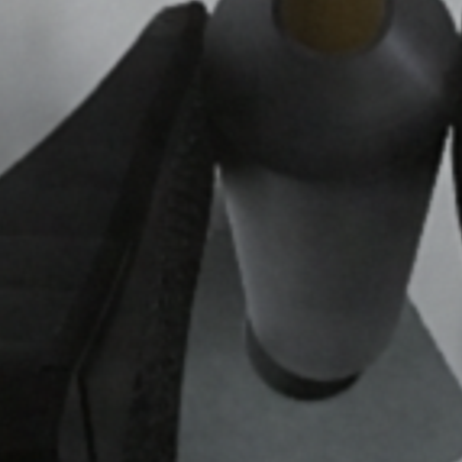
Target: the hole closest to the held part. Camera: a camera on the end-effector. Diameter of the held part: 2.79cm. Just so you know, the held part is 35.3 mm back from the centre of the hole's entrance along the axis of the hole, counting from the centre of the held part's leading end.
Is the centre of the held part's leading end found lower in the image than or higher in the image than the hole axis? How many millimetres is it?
2 mm higher
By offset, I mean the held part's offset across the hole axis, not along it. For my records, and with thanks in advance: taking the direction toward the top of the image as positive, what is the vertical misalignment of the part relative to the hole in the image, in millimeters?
+2 mm
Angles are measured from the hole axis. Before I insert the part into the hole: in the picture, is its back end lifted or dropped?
Lifted
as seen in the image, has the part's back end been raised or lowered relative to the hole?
it's been raised.
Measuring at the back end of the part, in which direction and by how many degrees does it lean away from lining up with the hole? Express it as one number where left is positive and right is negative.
+2°
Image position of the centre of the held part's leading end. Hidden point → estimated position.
x=325, y=299
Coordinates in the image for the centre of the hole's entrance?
x=310, y=326
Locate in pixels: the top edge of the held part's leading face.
x=325, y=223
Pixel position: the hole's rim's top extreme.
x=311, y=255
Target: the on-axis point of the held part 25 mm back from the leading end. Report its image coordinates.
x=326, y=259
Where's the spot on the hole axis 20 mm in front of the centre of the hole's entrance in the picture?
x=313, y=318
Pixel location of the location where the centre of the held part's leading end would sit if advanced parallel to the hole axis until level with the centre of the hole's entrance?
x=318, y=316
